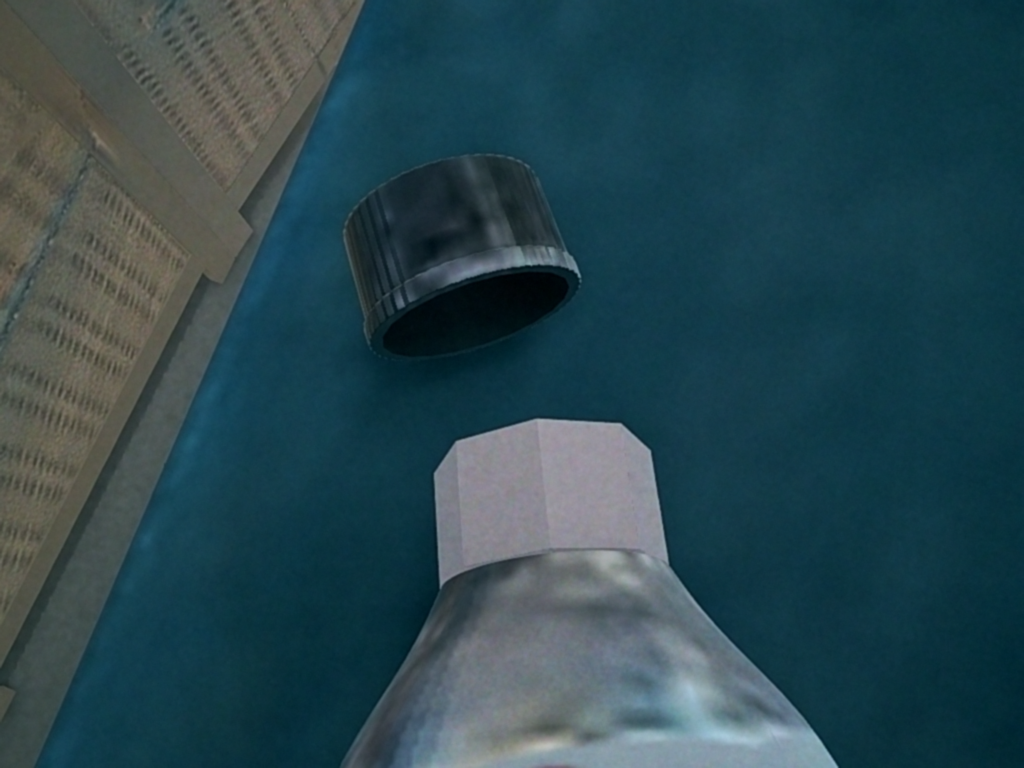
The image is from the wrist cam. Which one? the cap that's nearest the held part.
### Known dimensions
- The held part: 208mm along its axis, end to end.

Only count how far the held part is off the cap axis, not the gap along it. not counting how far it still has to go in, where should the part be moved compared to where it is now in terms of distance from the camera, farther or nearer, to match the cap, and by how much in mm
farther, 14.0 mm
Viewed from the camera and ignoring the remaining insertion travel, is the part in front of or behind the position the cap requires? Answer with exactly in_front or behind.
in_front
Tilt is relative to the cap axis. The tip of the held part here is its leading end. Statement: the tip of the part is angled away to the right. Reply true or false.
true
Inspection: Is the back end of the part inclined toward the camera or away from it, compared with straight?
The back end is inclined 12° toward the camera.
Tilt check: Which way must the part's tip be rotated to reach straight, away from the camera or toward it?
The tip must be rotated 12° toward the camera.
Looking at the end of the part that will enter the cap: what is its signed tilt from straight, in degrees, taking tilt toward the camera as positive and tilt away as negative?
-12°
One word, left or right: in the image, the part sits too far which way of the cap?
right
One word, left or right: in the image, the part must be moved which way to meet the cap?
left
